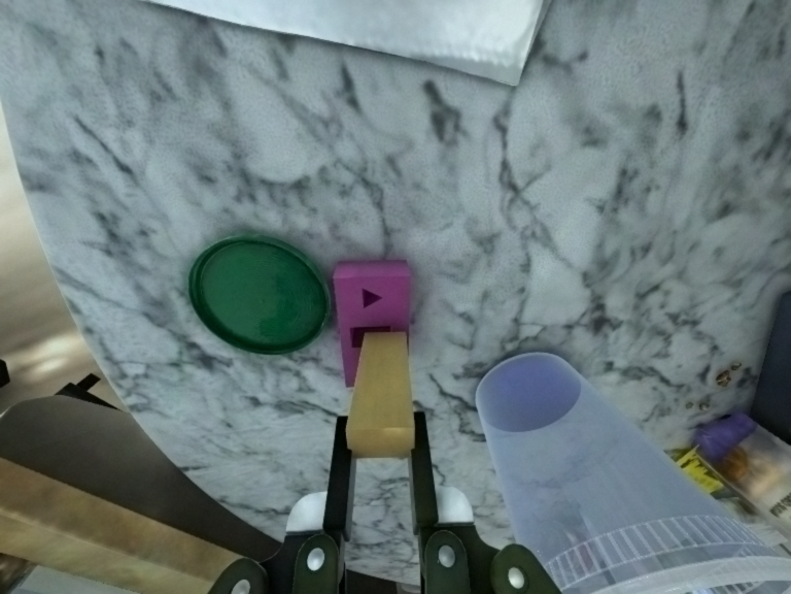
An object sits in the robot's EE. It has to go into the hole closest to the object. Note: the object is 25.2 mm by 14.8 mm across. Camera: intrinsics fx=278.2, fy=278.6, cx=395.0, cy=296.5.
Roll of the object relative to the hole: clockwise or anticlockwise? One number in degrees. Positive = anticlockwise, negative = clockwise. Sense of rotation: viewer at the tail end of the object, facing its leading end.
+1

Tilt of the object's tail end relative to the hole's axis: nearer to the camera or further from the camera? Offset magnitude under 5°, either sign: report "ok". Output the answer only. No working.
Nearer

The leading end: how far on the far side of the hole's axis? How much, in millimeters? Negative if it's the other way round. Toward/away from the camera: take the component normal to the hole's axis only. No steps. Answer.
+0.3

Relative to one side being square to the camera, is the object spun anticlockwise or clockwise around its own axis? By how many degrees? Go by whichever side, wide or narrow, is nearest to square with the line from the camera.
4° anticlockwise

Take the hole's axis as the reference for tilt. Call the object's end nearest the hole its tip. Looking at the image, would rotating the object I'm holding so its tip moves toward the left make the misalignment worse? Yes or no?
No

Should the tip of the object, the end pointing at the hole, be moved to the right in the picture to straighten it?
No
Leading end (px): (385, 342)
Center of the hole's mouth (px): (371, 337)
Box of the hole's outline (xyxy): [349, 326, 392, 347]
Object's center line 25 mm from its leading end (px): (384, 365)
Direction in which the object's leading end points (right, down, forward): [-0.01, -0.35, 0.94]
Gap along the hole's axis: 5.4 mm
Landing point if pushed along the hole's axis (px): (385, 337)
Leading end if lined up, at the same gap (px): (371, 342)
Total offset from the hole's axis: 8.9 mm
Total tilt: 8°
